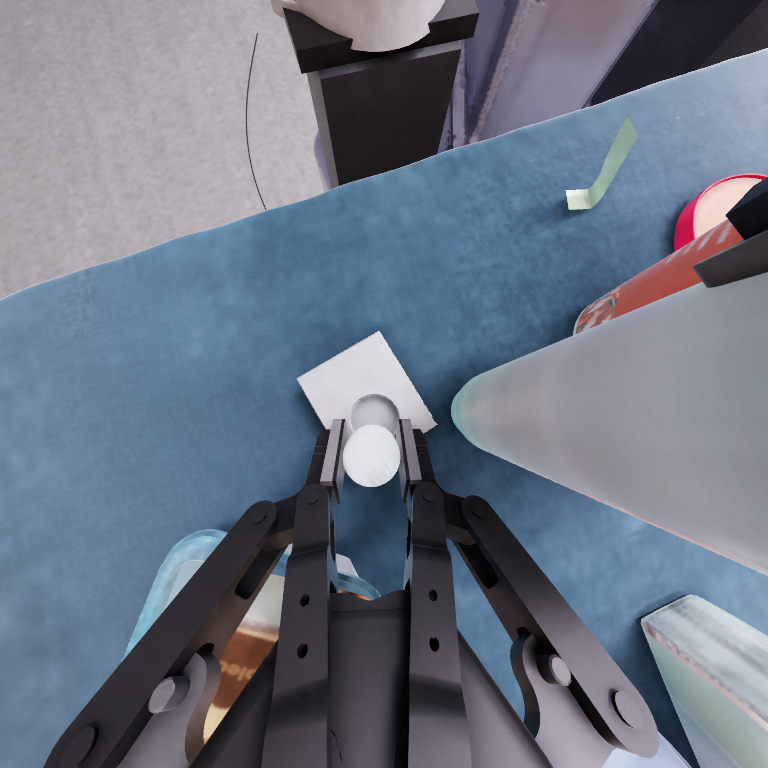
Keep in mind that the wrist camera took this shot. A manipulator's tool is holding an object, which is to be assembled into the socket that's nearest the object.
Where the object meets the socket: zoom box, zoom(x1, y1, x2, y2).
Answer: zoom(260, 320, 470, 530)
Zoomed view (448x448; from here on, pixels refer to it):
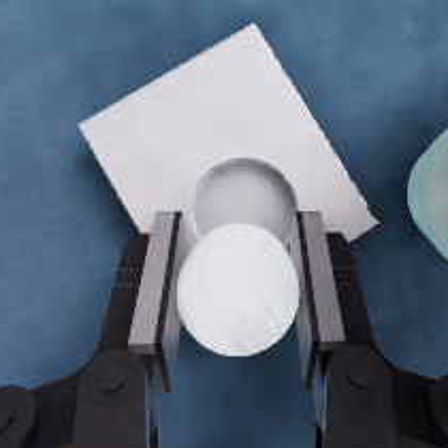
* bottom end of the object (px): (238, 279)
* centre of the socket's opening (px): (244, 211)
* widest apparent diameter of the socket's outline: 110 px
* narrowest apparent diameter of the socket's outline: 108 px
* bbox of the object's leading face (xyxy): [183, 223, 293, 336]
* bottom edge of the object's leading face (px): (238, 336)
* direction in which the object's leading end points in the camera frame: [-0.04, 0.10, 0.99]
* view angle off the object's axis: 11 deg
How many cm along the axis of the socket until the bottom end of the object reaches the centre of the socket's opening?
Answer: Unclear from nearly end-on: roughly 0.90 to 2.50 cm. A side view would settle it.
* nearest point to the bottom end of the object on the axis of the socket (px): (243, 214)
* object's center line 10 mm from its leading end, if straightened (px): (237, 287)
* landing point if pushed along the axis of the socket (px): (240, 270)
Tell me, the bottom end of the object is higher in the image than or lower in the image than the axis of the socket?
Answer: lower
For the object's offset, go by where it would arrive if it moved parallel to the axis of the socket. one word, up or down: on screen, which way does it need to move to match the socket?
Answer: up
